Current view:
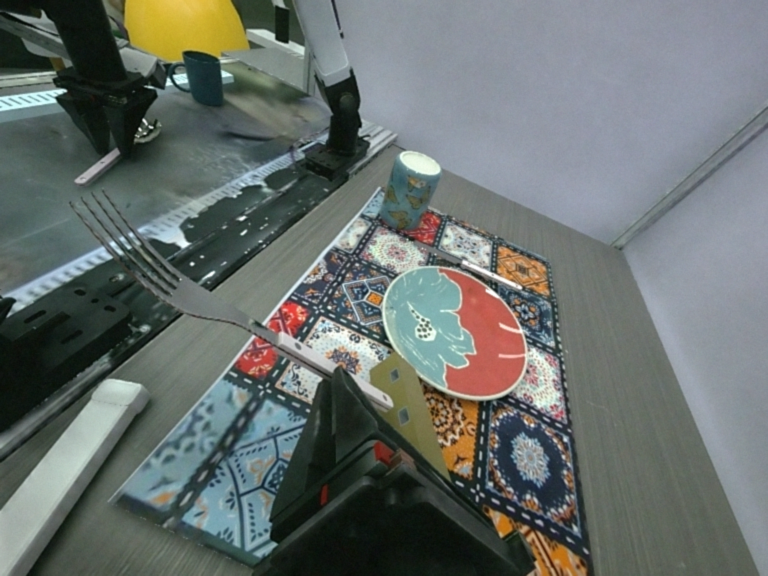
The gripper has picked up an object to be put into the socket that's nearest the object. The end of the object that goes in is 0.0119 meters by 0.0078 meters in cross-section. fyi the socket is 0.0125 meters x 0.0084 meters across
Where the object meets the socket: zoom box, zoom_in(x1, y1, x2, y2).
zoom_in(330, 350, 430, 450)
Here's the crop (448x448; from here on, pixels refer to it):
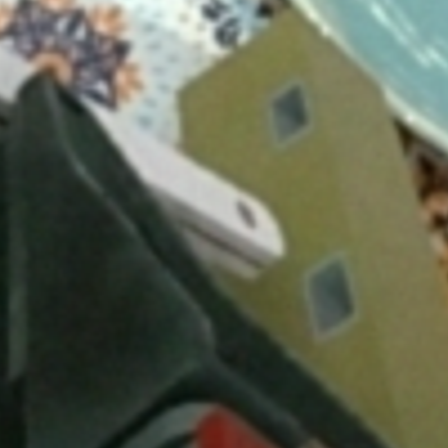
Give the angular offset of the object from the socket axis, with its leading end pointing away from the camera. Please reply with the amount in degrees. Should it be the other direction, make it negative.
8
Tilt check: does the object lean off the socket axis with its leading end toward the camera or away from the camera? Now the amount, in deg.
Away, 8°
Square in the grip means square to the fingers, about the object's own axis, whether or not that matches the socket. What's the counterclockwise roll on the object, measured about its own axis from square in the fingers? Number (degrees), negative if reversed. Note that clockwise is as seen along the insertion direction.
-4
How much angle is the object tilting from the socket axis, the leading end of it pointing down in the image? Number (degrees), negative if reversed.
-5
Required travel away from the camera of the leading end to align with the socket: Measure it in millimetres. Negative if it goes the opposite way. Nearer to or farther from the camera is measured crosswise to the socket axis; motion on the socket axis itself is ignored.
-6
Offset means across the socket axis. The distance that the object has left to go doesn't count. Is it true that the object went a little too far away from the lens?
Yes
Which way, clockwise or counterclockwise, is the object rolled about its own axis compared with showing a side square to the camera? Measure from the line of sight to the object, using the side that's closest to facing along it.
Clockwise
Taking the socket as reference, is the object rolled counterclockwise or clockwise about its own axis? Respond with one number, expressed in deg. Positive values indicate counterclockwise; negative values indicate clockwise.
3
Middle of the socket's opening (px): (330, 295)
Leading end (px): (266, 247)
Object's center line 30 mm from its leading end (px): (164, 189)
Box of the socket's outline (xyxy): [306, 256, 355, 337]
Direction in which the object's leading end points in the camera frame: [0.59, 0.57, 0.57]
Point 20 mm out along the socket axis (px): (263, 244)
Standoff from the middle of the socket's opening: 14 mm
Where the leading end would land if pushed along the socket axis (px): (312, 283)
